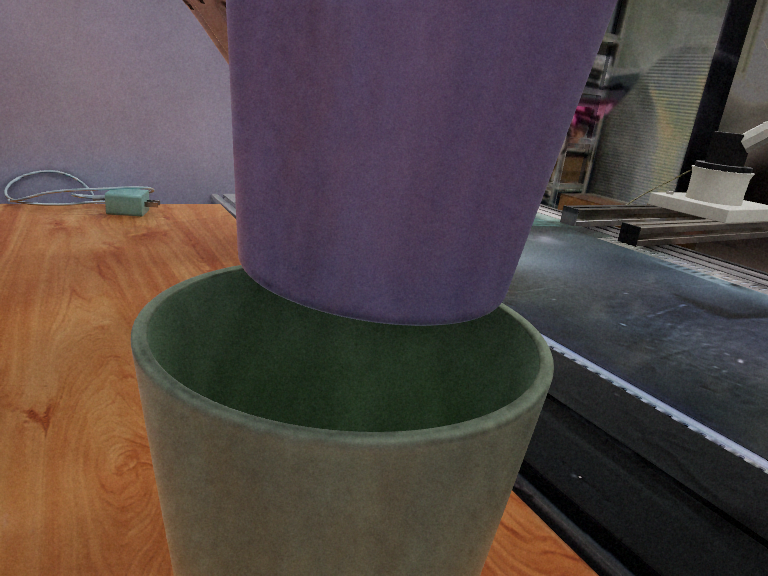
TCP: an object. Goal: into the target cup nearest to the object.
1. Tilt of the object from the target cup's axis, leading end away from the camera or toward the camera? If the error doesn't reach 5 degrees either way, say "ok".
ok
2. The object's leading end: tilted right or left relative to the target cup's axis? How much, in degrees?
Left, 3 degrees
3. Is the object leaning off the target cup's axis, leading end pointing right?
No
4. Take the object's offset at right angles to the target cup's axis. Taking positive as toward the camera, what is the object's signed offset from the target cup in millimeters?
-10.0 mm
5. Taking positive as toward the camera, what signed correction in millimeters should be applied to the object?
+10.0 mm
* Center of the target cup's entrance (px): (349, 320)
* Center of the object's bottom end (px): (372, 273)
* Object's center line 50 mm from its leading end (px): (410, 40)
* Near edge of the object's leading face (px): (370, 326)
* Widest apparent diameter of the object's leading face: 265 px
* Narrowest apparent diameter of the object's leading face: 87 px
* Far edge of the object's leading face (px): (374, 239)
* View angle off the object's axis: 71 degrees
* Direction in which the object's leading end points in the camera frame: [-0.16, 0.93, 0.34]
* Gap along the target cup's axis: 8.0 mm
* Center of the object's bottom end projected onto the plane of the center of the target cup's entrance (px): (369, 305)
